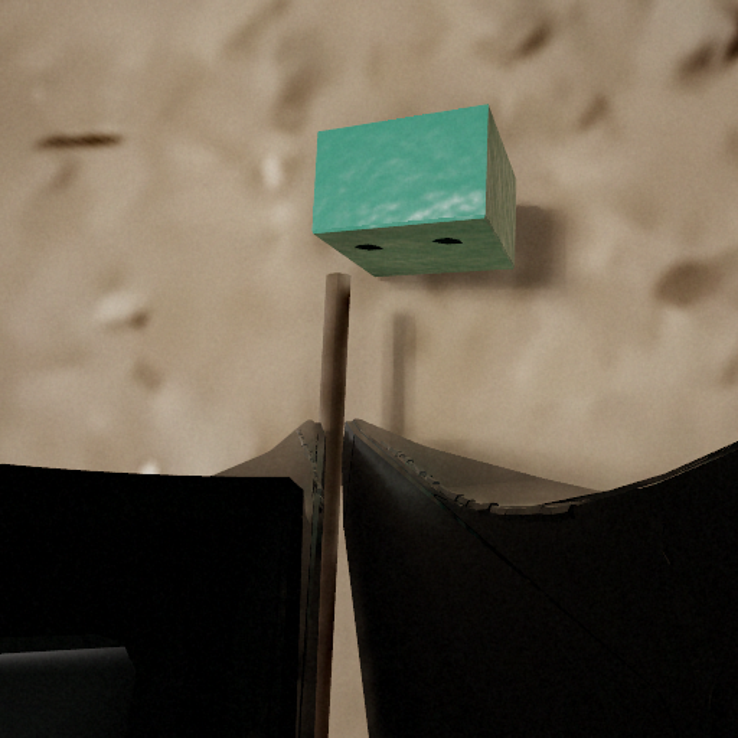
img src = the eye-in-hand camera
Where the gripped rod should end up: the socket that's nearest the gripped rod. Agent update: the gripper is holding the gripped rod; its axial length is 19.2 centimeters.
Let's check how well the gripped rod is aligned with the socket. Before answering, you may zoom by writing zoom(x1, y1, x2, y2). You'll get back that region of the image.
zoom(230, 200, 500, 470)
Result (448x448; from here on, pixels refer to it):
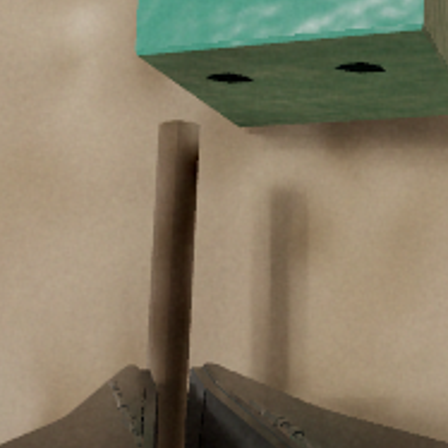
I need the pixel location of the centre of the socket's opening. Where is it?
(227, 78)
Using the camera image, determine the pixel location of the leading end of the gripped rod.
(180, 123)
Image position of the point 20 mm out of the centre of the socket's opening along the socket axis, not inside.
(219, 250)
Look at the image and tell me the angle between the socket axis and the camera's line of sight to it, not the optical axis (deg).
73
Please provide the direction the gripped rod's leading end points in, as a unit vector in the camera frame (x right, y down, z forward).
[0.05, -0.99, 0.10]
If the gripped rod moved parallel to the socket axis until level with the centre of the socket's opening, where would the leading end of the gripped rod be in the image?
(183, 76)
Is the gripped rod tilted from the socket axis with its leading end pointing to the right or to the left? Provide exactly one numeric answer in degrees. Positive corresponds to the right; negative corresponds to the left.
0
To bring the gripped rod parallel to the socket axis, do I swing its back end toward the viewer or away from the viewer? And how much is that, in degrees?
1° toward
